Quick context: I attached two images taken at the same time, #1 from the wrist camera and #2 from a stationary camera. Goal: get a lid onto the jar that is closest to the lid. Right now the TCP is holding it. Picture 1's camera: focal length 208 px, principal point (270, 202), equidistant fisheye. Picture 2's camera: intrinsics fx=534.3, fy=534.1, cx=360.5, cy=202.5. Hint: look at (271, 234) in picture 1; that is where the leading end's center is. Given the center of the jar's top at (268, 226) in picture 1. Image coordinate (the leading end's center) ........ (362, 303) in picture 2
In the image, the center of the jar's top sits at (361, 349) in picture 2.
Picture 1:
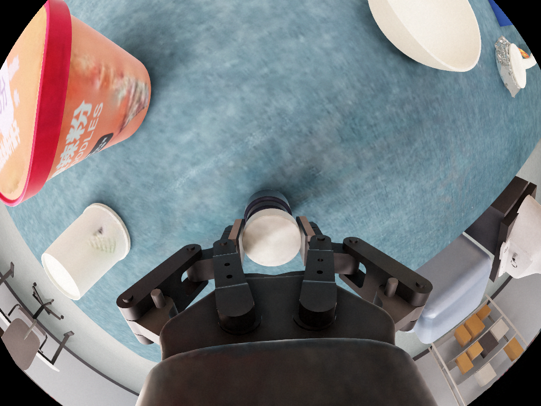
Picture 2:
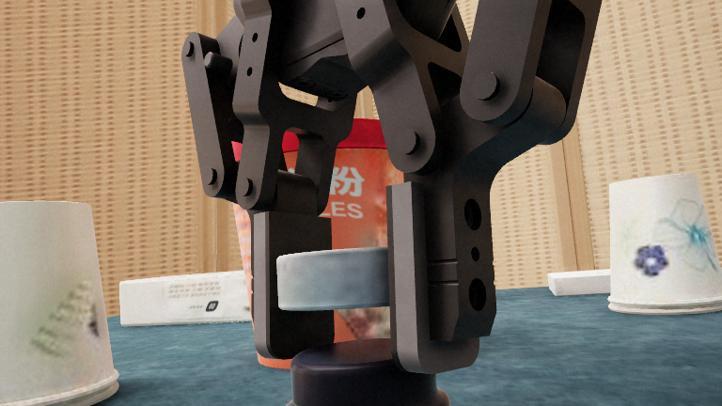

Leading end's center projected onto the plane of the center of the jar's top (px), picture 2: (366, 350)
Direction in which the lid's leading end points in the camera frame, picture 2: [0.06, 0.99, -0.13]
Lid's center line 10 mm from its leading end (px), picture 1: (271, 241)
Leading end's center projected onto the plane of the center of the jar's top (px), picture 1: (270, 226)
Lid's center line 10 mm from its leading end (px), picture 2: (359, 261)
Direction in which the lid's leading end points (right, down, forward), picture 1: [-0.03, -0.34, 0.94]

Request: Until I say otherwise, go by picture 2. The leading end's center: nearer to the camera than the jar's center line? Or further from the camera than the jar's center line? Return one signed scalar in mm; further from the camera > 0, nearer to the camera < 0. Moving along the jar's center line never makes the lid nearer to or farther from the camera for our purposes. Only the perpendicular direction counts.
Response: -1.0
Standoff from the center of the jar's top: 11.1 mm
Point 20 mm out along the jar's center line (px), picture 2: (354, 266)

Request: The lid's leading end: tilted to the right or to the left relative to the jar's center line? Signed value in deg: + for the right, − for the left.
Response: -1
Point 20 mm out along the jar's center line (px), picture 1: (269, 241)

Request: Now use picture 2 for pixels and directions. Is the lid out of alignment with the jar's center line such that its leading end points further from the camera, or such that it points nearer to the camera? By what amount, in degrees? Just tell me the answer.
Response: Nearer, 3 degrees

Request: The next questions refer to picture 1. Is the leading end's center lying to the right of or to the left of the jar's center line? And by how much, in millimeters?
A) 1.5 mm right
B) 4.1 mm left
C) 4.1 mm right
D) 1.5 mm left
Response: A

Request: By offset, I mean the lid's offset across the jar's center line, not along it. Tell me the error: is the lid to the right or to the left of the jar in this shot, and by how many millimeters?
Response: To the right, 1.5 millimeters
